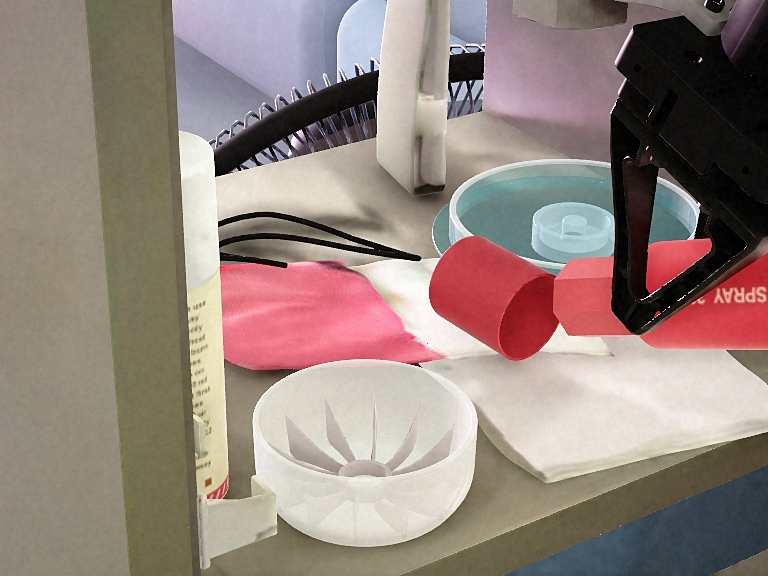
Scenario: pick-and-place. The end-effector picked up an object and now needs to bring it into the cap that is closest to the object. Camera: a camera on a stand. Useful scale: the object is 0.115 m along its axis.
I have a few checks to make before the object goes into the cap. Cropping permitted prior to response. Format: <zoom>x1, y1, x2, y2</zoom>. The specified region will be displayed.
<zoom>328, 90, 768, 530</zoom>
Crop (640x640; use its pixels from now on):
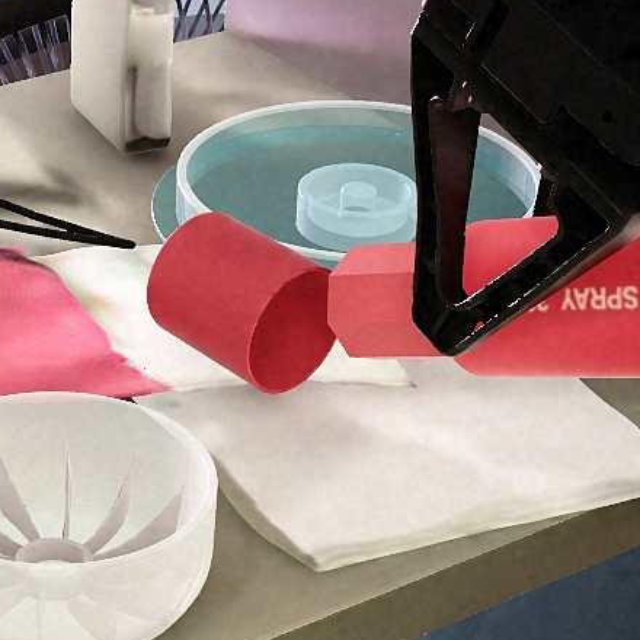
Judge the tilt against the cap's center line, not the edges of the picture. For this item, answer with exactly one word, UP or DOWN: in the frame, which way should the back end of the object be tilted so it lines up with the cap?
DOWN
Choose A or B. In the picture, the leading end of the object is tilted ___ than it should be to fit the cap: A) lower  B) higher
A
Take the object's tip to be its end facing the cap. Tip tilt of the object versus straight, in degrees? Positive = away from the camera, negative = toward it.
+14.4°
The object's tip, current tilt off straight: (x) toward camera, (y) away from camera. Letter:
y
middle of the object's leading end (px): (366, 303)
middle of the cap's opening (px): (296, 331)
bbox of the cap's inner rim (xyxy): [249, 270, 342, 390]
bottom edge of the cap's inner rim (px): (263, 388)
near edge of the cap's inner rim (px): (262, 312)
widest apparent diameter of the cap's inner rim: 131 px
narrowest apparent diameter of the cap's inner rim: 75 px
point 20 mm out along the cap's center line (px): (356, 365)
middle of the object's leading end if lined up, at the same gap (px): (341, 357)
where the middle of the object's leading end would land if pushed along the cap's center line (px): (321, 277)
